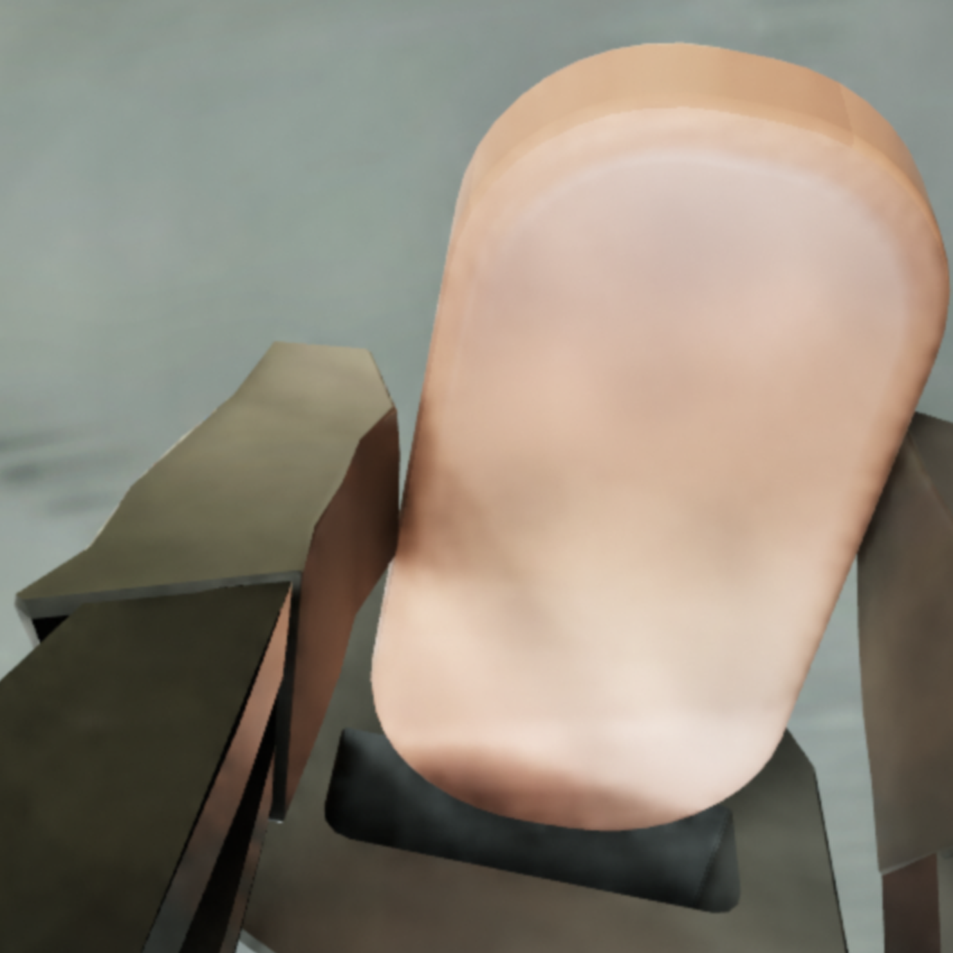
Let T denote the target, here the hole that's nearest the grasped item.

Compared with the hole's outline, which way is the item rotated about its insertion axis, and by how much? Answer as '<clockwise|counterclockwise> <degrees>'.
counterclockwise 1.6
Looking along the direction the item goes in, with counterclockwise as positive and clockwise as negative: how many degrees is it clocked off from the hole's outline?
1.6°
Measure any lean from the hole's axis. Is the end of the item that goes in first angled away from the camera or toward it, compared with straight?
away
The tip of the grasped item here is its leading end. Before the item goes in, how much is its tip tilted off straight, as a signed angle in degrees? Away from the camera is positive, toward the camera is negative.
+8.9°
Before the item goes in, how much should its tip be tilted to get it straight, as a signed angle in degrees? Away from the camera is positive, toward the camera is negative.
-8.9°
